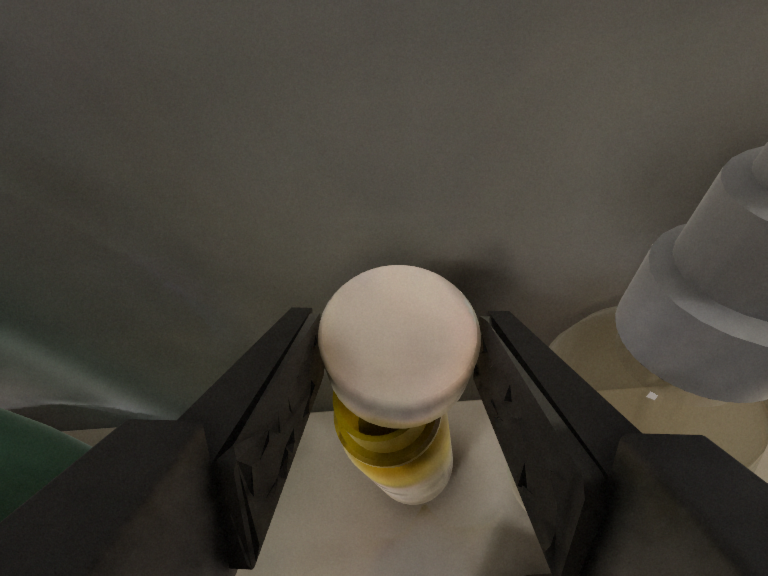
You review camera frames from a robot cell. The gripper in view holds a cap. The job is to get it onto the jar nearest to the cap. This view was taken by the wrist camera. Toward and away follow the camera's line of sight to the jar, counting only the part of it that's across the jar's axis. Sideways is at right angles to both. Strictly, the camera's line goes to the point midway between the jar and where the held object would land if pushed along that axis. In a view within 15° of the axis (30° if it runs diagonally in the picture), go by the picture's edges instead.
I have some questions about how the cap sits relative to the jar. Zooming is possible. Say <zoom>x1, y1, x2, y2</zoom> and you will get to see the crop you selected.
<zoom>310, 250, 590, 530</zoom>
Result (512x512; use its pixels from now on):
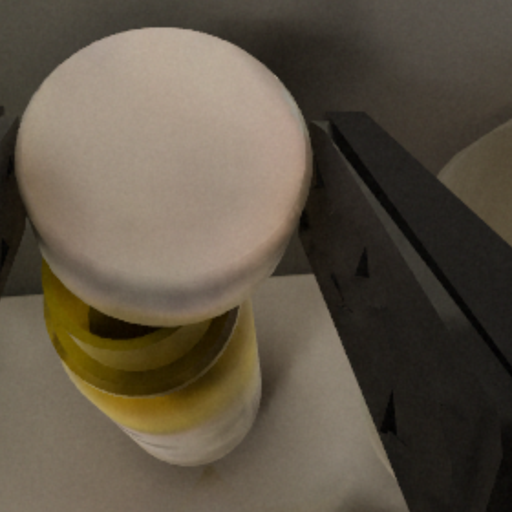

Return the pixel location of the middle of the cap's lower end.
[160, 192]

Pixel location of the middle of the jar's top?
[125, 257]

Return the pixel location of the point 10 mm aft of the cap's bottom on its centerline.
[162, 153]

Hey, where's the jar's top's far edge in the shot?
[99, 186]

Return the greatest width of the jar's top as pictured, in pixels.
180

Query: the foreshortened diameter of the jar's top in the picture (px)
163

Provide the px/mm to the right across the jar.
6.8

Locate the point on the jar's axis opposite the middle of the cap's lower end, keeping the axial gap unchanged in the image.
[95, 195]

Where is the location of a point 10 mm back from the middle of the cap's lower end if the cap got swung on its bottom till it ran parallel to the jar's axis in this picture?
[146, 147]

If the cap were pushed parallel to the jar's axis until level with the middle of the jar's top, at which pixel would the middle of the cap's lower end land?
[181, 254]

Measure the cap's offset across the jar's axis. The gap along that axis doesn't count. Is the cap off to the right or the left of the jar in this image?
The right

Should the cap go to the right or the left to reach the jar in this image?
The left

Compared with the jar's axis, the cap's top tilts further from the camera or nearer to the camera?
Nearer

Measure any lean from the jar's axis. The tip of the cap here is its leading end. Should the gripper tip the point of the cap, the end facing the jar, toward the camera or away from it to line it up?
Toward the camera

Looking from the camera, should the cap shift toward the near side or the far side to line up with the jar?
Far side

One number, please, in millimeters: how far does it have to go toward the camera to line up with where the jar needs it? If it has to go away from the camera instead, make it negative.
-3.2 mm

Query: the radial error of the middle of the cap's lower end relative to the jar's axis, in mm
8.2
